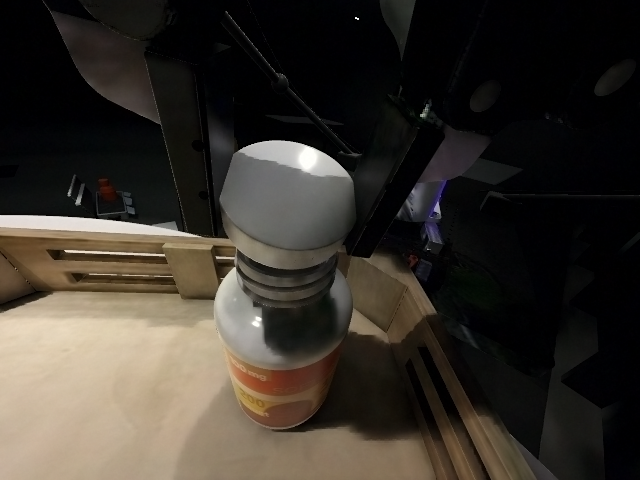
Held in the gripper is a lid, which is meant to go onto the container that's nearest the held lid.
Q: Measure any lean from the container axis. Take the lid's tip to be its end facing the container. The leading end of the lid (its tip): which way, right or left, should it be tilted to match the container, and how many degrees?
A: Right, 6.5°
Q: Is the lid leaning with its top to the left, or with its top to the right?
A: Top to the right
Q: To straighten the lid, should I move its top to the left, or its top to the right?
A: Top to the left
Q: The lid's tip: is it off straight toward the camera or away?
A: Away, by 25.6°.
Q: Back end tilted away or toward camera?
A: toward
